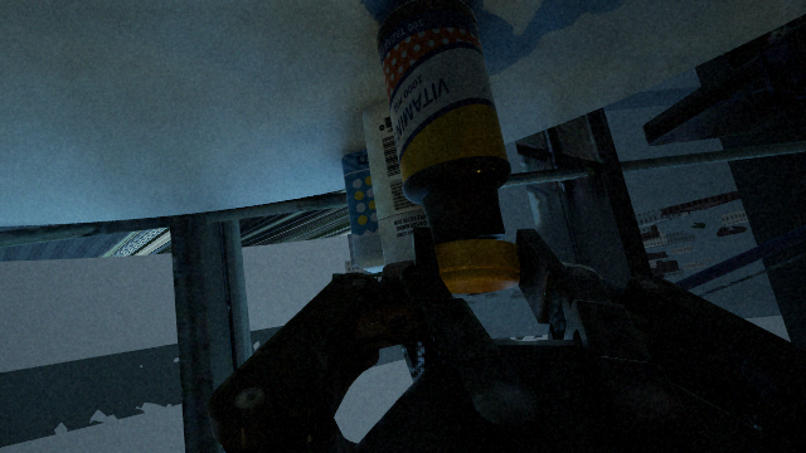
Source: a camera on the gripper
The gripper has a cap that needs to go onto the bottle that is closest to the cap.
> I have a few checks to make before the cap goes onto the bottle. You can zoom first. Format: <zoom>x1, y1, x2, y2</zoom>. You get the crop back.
<zoom>380, 180, 550, 350</zoom>
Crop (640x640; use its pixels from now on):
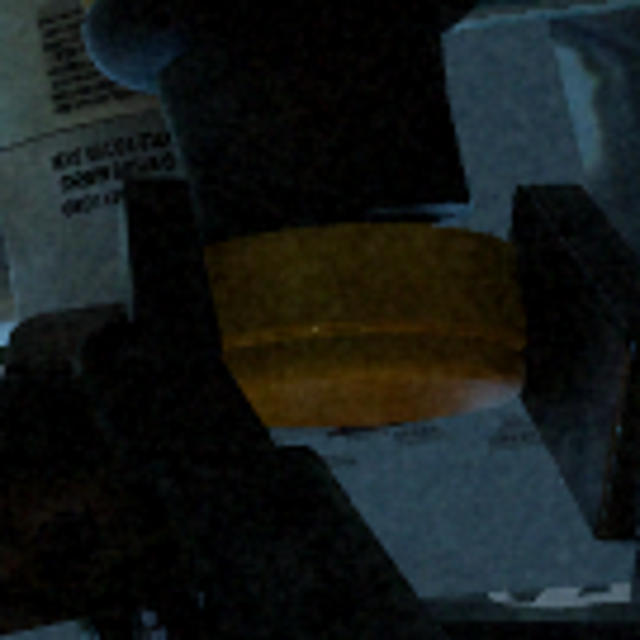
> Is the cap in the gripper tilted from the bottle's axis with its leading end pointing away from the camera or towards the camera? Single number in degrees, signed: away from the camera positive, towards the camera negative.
7
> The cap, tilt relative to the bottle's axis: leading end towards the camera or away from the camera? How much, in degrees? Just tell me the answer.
Away, 7°
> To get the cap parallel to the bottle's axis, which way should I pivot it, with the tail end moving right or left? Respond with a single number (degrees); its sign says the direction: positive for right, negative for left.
6
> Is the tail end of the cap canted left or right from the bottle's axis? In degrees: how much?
Left, 6°
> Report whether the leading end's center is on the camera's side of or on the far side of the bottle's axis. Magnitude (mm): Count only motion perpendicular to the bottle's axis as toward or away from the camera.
Unclear from this view: somewhere between 6.0 mm to the camera's side and 13.0 mm to the far side. I'd look again from closer, or from another side.
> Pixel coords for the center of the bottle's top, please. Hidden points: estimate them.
(333, 238)
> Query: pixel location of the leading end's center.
(336, 270)
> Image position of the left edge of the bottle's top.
(195, 263)
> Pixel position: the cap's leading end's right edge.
(518, 257)
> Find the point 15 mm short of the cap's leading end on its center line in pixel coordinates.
(346, 403)
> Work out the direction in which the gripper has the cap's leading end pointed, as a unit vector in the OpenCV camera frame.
[-0.03, -0.96, 0.29]
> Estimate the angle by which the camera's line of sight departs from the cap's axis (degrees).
77°
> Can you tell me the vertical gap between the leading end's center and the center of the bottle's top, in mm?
3.7 mm
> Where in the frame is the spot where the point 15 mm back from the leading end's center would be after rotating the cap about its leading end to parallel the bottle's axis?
(362, 402)
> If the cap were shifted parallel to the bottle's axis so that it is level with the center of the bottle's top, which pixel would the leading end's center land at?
(330, 238)
